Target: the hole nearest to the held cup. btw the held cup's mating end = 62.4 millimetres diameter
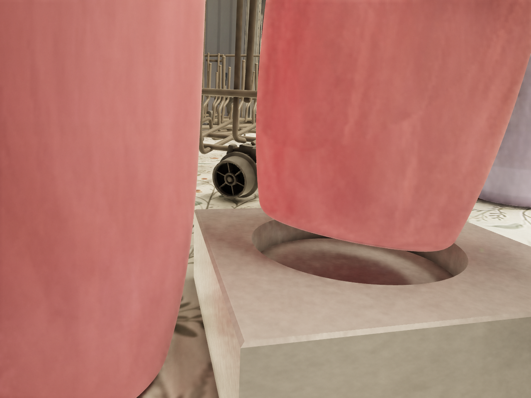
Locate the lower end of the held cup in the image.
(350, 229)
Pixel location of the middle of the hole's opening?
(354, 240)
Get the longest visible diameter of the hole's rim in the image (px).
218 px
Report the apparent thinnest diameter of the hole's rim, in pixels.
67 px
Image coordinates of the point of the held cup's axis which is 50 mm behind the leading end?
(382, 66)
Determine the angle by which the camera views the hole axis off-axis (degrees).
72°
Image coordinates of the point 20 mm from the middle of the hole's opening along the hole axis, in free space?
(360, 179)
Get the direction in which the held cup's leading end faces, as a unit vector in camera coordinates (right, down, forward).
[-0.17, 0.98, 0.10]
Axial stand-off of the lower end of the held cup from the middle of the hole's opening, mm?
4.6 mm
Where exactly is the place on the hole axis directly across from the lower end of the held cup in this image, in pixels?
(355, 227)
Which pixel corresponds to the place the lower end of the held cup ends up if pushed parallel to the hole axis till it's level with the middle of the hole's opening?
(349, 243)
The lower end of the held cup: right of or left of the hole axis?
left
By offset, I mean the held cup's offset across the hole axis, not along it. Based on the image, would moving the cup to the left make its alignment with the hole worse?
Yes
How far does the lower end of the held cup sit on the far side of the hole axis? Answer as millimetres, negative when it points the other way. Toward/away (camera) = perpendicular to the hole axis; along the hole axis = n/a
-3.0
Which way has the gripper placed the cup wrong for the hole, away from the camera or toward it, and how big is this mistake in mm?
Toward the camera, 3.0 mm.
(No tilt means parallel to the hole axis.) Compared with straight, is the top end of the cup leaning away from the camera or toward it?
Away
